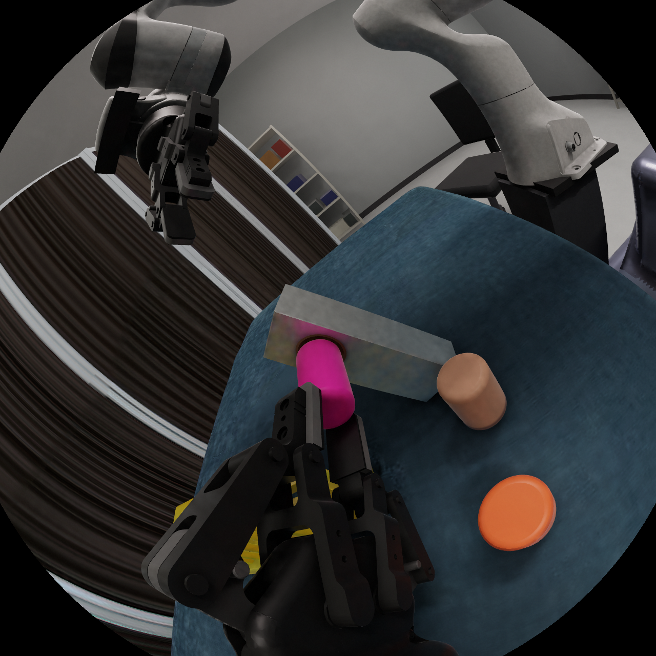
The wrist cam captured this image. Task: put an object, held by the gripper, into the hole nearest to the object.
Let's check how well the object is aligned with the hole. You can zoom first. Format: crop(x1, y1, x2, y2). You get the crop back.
crop(230, 310, 400, 480)
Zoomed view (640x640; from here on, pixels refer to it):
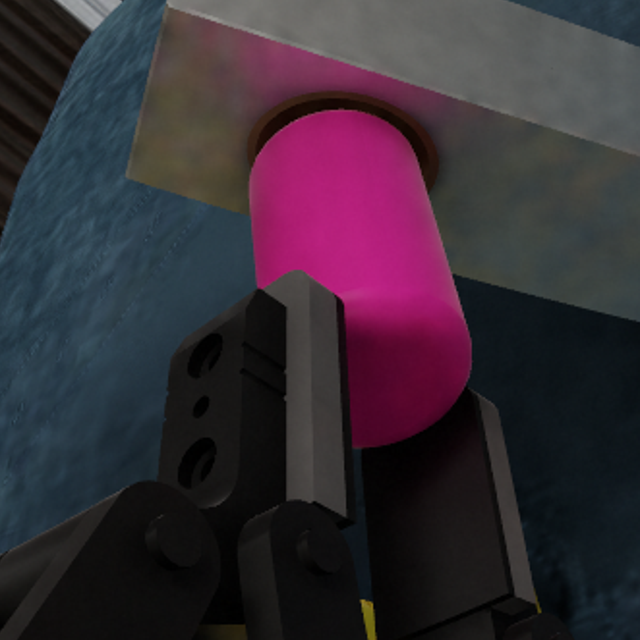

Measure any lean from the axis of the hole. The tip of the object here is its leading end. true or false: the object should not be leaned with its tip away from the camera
true

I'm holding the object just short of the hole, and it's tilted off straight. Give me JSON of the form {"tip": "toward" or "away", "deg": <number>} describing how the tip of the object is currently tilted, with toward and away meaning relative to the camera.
{"tip": "away", "deg": 18}

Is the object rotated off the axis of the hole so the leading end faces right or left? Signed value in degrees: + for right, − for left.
-13

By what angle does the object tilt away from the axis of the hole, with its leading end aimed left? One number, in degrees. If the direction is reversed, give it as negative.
+13

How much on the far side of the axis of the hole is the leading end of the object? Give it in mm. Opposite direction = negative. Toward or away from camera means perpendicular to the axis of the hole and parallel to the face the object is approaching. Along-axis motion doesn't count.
-1.6

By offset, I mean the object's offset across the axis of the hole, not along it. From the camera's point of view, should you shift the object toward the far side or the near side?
The far side

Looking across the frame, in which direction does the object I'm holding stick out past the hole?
To the left.
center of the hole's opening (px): (341, 161)
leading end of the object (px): (334, 185)
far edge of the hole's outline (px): (333, 216)
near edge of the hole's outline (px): (351, 99)
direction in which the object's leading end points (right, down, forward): [-0.17, -0.42, 0.89]
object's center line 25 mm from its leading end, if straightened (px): (317, 295)
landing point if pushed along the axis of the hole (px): (339, 155)
